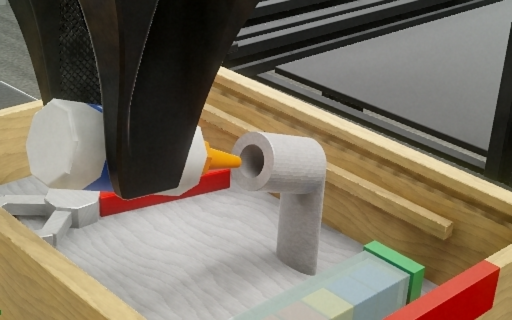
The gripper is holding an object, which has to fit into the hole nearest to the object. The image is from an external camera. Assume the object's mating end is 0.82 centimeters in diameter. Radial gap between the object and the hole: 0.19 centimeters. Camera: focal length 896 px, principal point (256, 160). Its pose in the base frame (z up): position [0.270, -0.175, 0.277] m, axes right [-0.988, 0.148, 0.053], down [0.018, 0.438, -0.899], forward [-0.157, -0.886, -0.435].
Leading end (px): (237, 162)
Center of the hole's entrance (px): (251, 161)
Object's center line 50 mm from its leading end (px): (125, 150)
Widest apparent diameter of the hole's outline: 34 px
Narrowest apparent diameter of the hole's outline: 25 px
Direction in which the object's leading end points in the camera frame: [0.68, 0.07, 0.73]
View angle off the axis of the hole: 42°
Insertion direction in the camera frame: [0.67, 0.06, 0.74]
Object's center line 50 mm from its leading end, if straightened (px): (126, 153)
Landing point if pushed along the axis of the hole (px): (244, 162)
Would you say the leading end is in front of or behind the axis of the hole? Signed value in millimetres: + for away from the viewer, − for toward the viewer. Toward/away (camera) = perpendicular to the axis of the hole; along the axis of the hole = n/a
3.3
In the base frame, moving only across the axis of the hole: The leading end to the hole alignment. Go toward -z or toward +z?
+z
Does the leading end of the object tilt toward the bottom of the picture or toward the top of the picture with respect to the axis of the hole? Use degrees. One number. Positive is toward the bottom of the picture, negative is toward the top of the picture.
1
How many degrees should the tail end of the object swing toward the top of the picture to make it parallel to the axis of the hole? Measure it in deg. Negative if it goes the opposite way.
-1
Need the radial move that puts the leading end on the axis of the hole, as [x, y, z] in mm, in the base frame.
[-2.1, 2.1, 1.6]
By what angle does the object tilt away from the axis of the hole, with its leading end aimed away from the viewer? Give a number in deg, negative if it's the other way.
-1
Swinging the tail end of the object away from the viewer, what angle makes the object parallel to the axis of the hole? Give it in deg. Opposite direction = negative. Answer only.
-1
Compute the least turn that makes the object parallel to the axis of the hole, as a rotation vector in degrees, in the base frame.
[-1, 0, 1]
